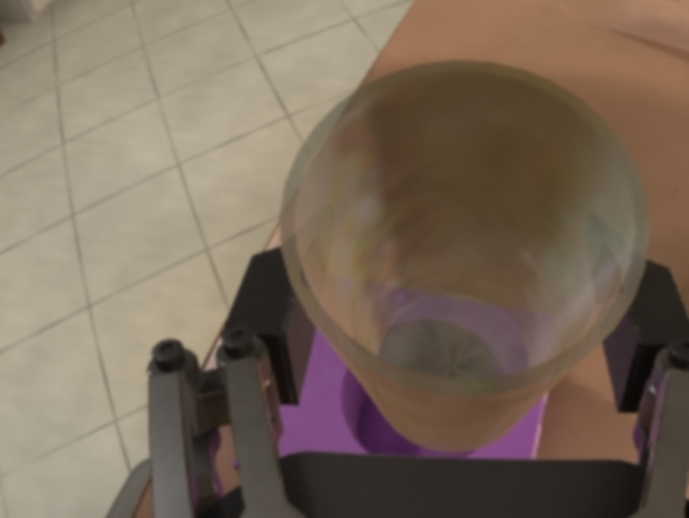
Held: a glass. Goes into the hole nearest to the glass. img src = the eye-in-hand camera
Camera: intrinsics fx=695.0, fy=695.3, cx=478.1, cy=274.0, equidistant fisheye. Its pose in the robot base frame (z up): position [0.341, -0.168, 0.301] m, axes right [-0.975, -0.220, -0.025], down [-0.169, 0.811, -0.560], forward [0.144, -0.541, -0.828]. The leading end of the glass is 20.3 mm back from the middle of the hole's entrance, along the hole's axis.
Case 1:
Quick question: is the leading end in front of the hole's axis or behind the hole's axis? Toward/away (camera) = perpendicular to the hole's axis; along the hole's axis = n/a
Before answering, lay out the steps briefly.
Leading end at (452, 370), hole at (422, 391)
Gap along the axis ≈ 20.3 mm
Pushed straight in, it lands at (455, 392)
Its miss has a component of 7.5 px toward the viewer
Scale that way ≈ 2.26 px/mm
Offset = 7.5 / 2.26 = 3.3 mm
=> In front
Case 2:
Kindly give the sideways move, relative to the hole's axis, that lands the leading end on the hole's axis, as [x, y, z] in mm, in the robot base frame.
[13.2, 2.2, 0.0]
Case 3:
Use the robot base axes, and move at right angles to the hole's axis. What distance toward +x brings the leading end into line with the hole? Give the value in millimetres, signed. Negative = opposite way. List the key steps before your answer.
Move to the right ≈ -12.9 mm, along [-0.92, -0.40, 0.00]
Move away from the viewer ≈ 3.3 mm, along [0.40, -0.92, 0.00]
x: -12.9 × -0.92 + 3.3 × 0.4 = 13.2 mm
=> 13.2
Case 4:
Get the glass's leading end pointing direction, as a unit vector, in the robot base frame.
[0.13, -0.20, -0.97]
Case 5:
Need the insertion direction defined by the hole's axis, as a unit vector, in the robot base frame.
[0.00, 0.00, -1.00]
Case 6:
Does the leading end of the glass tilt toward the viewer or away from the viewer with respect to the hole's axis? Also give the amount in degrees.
Away, 14°
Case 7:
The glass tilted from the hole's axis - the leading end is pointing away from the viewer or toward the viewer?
Away
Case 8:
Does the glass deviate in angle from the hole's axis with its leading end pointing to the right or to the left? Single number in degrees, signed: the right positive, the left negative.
-2
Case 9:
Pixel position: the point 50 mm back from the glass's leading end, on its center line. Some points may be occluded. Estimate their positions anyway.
(455, 333)
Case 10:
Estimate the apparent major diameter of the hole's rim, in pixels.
165 px
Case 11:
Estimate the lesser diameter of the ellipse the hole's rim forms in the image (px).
149 px
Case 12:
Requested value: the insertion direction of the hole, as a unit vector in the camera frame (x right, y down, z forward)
[0.03, 0.56, 0.83]
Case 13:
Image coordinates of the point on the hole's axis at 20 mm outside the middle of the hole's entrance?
(417, 369)
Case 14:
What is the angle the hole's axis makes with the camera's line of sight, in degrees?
25°
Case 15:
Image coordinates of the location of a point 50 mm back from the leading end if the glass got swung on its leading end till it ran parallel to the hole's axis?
(443, 299)
